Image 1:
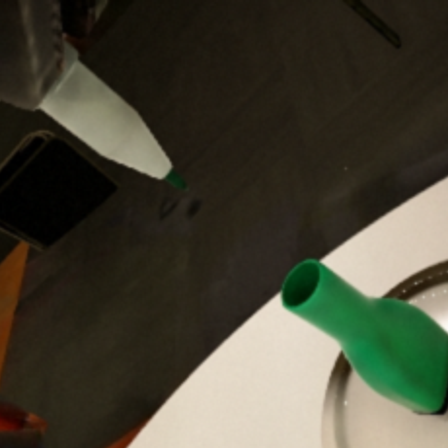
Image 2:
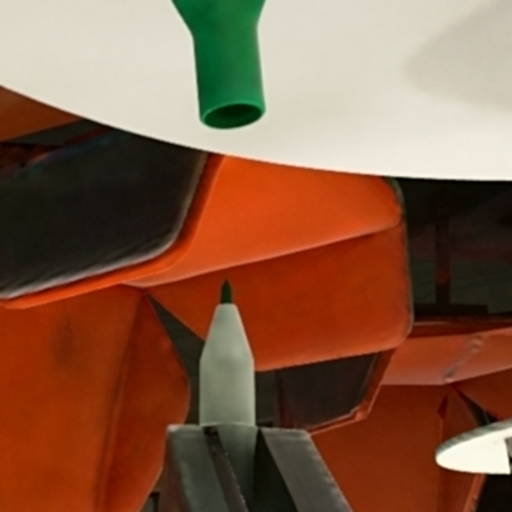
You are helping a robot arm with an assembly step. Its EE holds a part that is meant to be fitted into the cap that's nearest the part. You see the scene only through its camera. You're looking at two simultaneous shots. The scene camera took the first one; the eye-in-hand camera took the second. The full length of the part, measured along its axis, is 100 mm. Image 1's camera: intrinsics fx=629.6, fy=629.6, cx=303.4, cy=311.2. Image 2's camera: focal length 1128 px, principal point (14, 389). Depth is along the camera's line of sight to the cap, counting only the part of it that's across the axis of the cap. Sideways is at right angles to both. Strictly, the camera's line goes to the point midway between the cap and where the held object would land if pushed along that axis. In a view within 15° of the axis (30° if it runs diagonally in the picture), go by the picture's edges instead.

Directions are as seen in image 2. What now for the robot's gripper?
Swing the part's back end 4 degrees right, pivoting on its leading end. Move the part 3 mm right. Then slide it straight in.
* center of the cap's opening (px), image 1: (300, 284)
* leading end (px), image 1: (189, 191)
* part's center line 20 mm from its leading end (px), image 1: (85, 105)
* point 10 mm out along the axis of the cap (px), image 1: (262, 258)
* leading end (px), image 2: (226, 276)
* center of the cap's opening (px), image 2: (232, 116)
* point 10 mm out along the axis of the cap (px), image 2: (237, 173)
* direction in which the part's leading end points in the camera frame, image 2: [0.03, -0.98, 0.21]
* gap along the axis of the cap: 27 mm
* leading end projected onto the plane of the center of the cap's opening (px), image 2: (212, 119)
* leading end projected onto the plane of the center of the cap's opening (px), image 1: (301, 269)
